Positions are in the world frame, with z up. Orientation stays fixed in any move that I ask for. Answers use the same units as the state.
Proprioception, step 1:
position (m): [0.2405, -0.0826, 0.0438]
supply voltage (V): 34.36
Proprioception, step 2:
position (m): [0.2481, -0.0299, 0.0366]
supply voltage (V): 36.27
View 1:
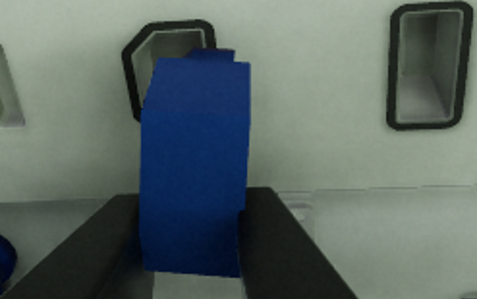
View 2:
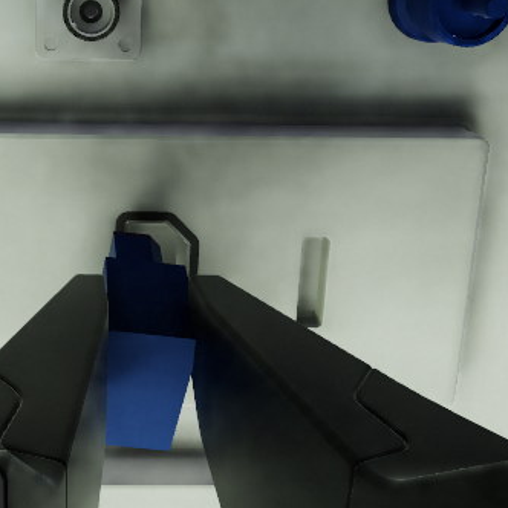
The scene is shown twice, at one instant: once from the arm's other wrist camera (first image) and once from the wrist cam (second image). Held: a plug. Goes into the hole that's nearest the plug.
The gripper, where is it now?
[0.2481, -0.0299, 0.0366]
